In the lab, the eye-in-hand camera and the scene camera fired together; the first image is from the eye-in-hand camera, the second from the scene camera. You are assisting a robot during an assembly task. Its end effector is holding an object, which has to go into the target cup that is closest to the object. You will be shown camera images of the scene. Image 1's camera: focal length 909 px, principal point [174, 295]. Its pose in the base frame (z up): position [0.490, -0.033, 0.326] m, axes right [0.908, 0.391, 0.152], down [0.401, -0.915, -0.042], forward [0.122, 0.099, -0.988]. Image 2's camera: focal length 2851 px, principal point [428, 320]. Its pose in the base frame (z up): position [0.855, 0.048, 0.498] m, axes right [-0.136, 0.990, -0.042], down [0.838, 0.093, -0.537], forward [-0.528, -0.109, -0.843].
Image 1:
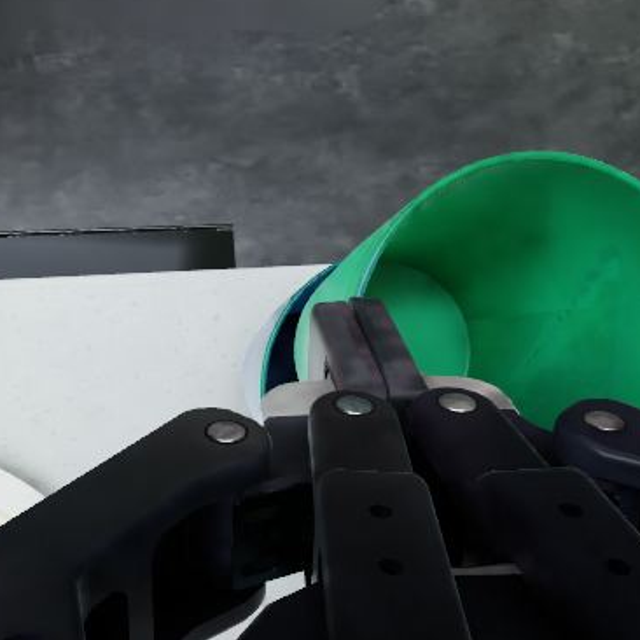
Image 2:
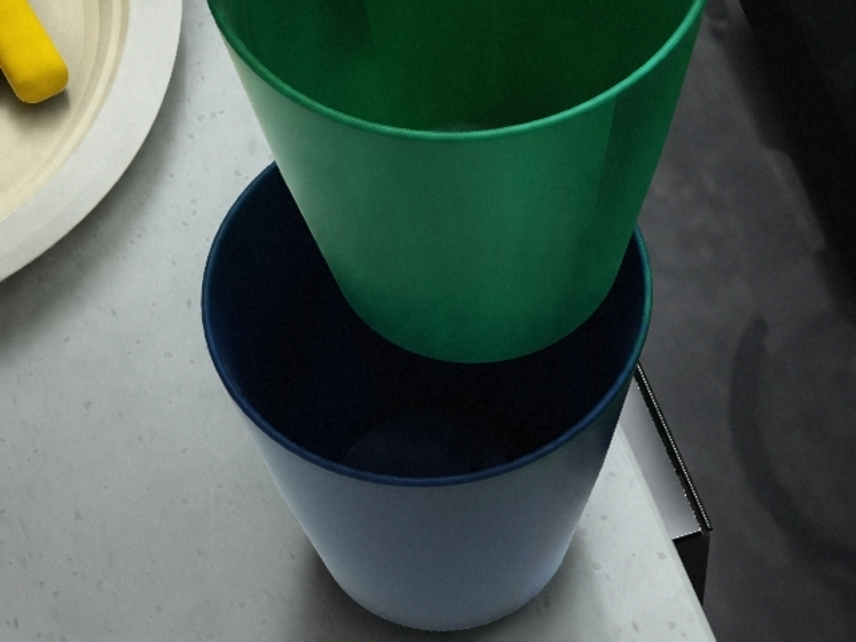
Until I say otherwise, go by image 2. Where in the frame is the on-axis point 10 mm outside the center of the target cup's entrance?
[423, 255]
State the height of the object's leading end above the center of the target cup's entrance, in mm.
2.6 mm
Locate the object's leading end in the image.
[476, 240]
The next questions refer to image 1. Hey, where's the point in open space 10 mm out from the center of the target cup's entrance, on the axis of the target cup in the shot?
[412, 391]
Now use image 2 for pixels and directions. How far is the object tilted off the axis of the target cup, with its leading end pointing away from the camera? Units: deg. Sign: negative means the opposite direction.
0
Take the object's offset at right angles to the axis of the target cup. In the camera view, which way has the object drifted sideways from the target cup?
To the right
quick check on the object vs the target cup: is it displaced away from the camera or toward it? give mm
away from the camera, 7.4 mm
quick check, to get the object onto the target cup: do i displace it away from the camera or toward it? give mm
toward the camera, 7.4 mm
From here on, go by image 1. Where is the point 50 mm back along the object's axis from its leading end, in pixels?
[467, 355]
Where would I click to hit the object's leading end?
[383, 350]
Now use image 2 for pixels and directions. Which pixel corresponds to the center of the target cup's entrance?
[426, 287]
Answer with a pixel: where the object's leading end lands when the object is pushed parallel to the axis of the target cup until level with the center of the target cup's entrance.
[476, 248]
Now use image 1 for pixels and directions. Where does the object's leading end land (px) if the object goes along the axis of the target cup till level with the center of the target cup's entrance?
[380, 350]
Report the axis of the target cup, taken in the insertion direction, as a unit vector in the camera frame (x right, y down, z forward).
[-0.15, 0.04, 0.99]
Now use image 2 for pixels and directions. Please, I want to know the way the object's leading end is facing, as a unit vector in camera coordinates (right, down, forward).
[0.05, 0.54, 0.84]
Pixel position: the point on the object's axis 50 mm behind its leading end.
[465, 63]
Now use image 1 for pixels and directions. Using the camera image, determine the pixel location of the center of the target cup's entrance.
[398, 388]
